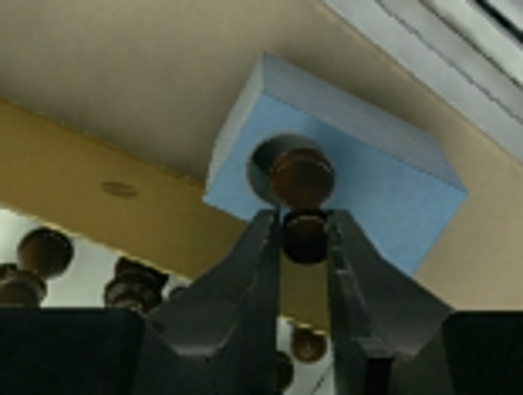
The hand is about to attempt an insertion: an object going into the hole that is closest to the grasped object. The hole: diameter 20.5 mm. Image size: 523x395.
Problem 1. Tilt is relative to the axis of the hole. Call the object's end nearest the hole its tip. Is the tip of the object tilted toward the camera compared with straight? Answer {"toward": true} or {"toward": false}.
{"toward": true}
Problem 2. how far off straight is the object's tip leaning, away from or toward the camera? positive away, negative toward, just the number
-18°
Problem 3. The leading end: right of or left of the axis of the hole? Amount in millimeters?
4.1 mm right
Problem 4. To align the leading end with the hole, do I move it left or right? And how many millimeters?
4.1 mm left
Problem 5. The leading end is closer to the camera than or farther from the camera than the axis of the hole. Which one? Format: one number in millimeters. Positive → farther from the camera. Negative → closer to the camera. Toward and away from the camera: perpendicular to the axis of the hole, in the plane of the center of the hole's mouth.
-2.0
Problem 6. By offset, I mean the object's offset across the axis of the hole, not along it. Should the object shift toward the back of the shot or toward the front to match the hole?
Toward the back
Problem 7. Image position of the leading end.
[302, 169]
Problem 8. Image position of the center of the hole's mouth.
[286, 171]
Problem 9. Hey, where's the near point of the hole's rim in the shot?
[283, 134]
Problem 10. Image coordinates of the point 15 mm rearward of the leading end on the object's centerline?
[305, 213]
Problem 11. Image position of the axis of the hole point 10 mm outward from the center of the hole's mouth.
[287, 189]
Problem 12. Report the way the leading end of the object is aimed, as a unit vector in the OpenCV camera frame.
[-0.05, -0.63, 0.77]
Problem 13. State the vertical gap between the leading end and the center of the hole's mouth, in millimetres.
3.4
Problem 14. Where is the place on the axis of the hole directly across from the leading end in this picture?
[286, 177]
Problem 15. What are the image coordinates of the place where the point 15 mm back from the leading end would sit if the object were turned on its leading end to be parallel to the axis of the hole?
[305, 196]
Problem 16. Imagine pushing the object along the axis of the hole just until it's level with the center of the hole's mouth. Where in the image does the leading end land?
[301, 163]
